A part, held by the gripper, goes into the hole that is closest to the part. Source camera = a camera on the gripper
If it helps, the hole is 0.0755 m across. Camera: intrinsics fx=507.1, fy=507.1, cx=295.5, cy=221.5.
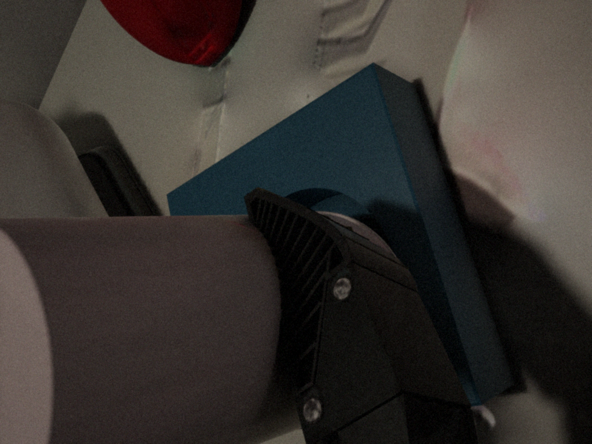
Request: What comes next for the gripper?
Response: Swing the part's back end 6° to the far side, pivoting on its leading end. Shift the part 9.5 mm toward the top of the picture and 5.3 mm to the far side. Then push it straight in.

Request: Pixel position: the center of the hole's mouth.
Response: (312, 285)

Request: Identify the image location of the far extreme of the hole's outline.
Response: (243, 294)

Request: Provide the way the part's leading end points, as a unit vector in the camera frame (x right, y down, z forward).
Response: [0.56, 0.05, 0.83]

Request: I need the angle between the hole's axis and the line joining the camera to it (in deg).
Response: 38

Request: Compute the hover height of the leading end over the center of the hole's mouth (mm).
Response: 3.9

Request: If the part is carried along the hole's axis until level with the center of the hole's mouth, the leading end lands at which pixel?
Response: (326, 308)

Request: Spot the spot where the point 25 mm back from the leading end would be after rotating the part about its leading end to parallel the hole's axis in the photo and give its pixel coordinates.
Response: (274, 316)
